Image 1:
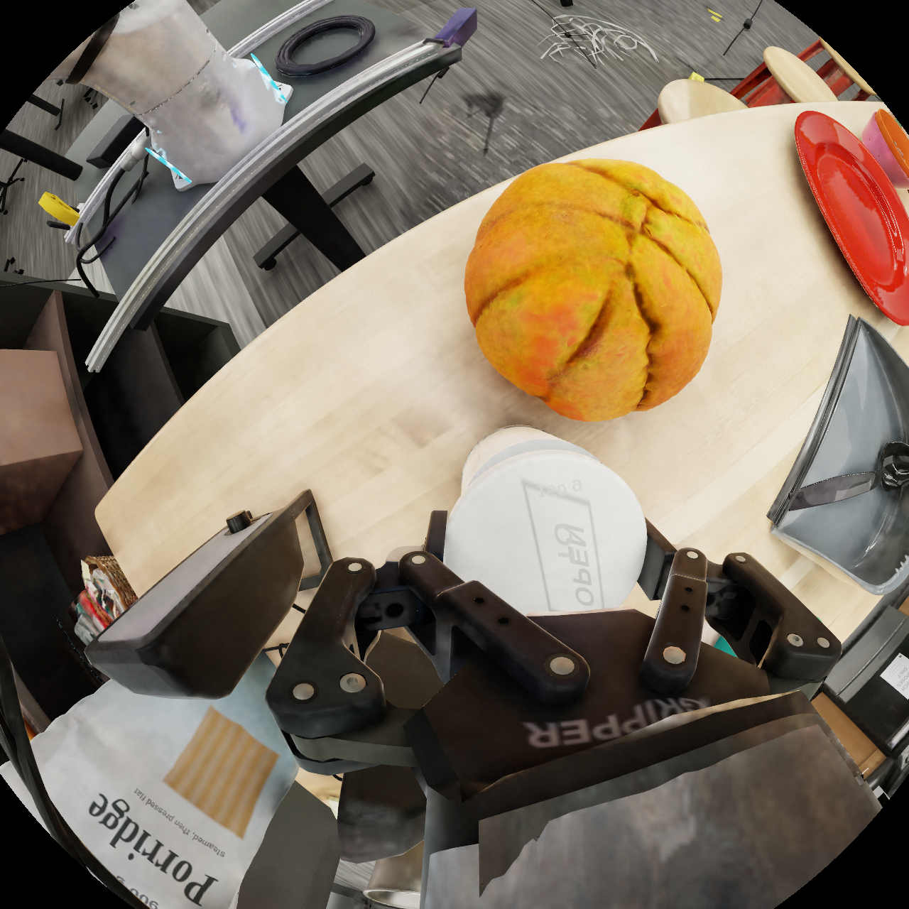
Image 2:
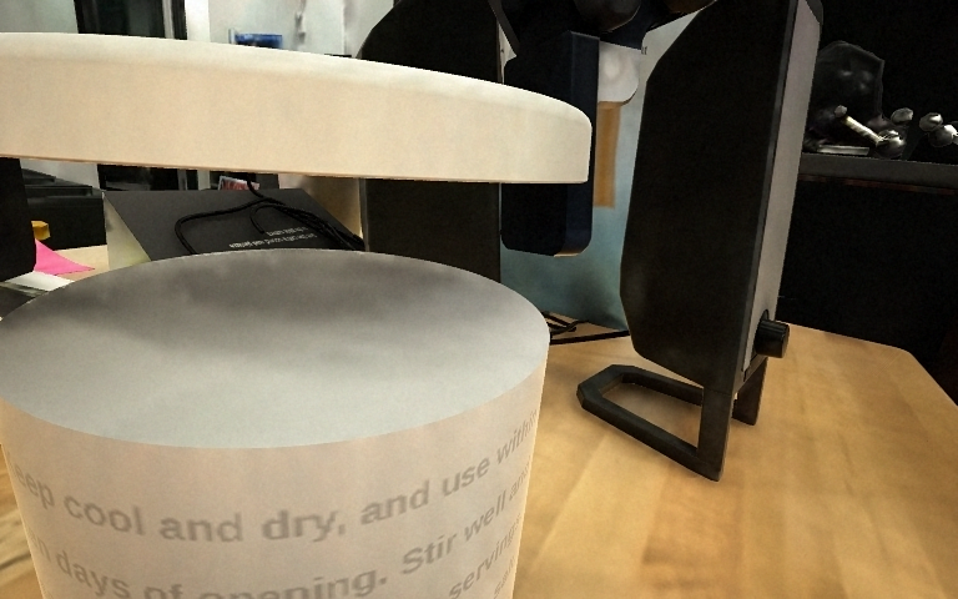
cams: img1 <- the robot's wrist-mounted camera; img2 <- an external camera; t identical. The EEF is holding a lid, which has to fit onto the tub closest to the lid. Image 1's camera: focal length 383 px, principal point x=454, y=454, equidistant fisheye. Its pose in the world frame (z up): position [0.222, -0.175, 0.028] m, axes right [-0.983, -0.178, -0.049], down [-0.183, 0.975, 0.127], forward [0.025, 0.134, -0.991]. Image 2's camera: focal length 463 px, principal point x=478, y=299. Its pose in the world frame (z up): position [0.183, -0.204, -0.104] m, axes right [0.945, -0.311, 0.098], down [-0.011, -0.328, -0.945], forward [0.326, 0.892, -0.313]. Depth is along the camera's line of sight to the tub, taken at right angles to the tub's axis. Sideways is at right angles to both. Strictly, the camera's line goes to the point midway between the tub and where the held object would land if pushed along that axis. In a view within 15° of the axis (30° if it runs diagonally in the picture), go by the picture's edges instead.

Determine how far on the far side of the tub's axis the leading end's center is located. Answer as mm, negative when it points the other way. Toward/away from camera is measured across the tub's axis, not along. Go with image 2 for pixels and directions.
4.9
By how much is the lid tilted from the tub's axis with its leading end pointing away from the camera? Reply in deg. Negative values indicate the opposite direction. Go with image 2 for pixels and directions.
-2
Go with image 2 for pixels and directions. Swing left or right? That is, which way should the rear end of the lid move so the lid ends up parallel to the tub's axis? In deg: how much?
right, 1 deg
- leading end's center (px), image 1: x=545, y=550
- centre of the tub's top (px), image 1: x=543, y=523
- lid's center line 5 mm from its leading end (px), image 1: x=548, y=556
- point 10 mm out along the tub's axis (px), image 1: x=547, y=530
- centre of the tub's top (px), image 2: x=316, y=302
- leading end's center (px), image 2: x=324, y=165
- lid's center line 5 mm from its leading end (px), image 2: x=323, y=131
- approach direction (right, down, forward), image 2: [-0.10, 0.94, 0.31]
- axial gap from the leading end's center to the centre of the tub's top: 20.5 mm
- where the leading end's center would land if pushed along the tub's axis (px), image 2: x=325, y=292
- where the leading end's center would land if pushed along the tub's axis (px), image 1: x=537, y=533
